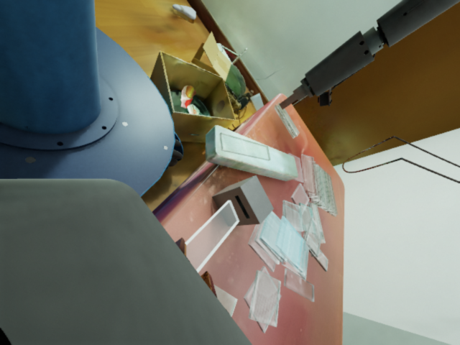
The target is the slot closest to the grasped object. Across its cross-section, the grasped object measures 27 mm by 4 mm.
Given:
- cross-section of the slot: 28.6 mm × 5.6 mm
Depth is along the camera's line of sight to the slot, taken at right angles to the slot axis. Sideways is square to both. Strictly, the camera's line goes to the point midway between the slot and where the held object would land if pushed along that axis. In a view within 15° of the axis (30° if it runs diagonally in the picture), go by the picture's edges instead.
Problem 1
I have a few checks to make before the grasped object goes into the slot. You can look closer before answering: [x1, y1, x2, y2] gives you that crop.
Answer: [140, 150, 250, 260]
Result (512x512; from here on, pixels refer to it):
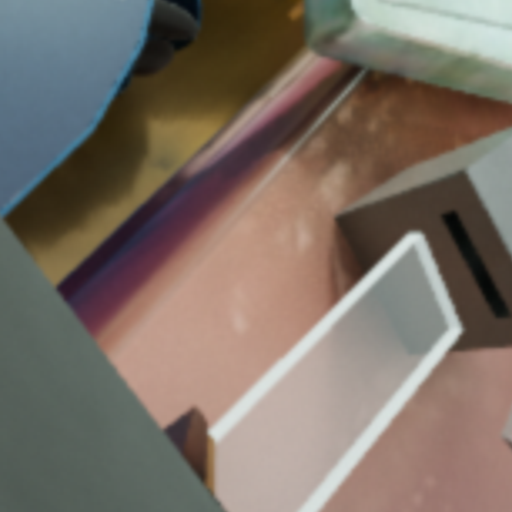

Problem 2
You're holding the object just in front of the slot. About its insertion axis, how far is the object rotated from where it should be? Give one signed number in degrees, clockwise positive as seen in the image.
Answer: +16.0°

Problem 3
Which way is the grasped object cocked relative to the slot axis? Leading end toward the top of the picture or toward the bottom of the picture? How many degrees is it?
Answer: 6.2° up

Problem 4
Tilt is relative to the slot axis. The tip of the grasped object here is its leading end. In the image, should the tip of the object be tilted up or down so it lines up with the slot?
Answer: down
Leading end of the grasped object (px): [436, 282]
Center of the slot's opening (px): [475, 265]
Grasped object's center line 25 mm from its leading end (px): [368, 358]
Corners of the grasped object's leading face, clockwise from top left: [409, 232], [422, 233], [462, 330], [449, 328]
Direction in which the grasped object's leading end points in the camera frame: [0.58, -0.46, 0.68]
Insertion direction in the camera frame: [0.64, -0.37, 0.67]
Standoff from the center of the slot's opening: 11.9 mm
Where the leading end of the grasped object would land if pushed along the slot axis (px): [467, 256]
